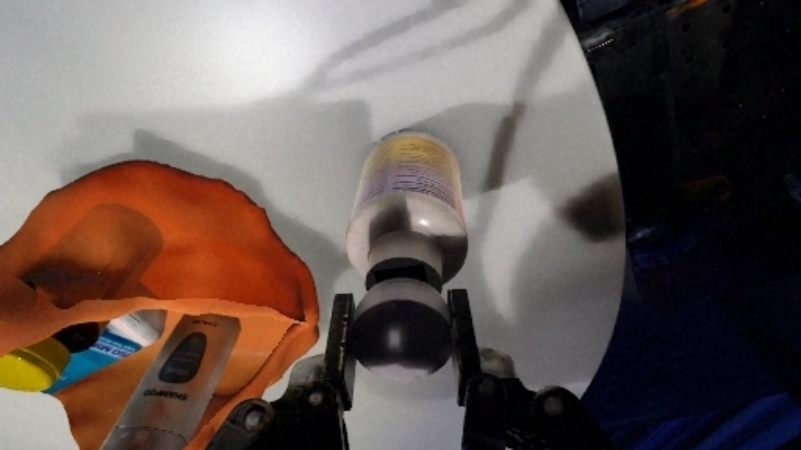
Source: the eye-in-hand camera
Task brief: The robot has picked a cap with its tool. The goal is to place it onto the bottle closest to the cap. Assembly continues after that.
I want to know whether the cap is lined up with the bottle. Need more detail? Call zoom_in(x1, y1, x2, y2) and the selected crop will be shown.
zoom_in(310, 220, 480, 390)
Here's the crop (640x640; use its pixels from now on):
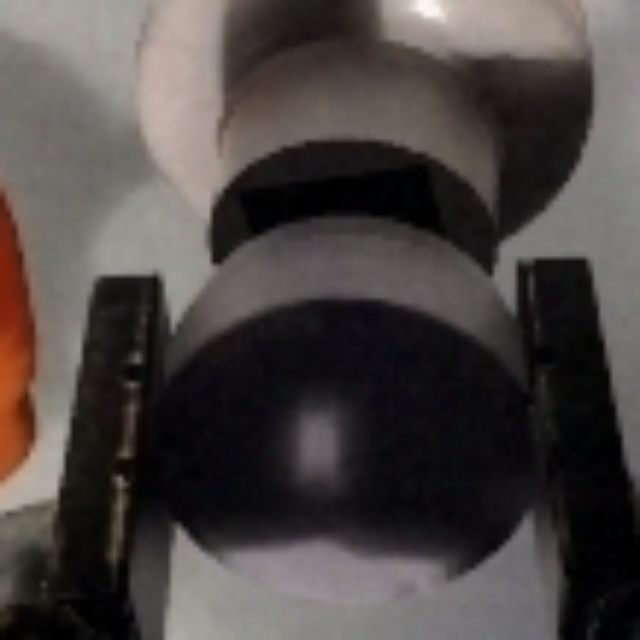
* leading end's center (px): [350, 355]
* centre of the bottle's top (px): [352, 247]
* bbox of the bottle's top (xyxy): [208, 139, 496, 343]
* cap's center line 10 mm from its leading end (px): [347, 416]
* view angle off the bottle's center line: 46°
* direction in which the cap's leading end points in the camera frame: [0.03, -0.43, 0.90]
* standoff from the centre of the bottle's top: 8 mm
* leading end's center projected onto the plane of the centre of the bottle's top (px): [354, 301]
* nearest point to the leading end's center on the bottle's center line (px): [348, 300]

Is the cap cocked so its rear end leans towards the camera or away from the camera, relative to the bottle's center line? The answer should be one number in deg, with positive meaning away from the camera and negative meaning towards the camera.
-11

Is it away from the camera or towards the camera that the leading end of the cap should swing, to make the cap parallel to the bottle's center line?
towards

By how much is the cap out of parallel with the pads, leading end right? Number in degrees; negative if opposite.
2

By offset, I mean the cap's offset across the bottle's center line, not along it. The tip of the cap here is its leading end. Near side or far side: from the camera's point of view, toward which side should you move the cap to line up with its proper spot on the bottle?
Near side
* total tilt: 11°
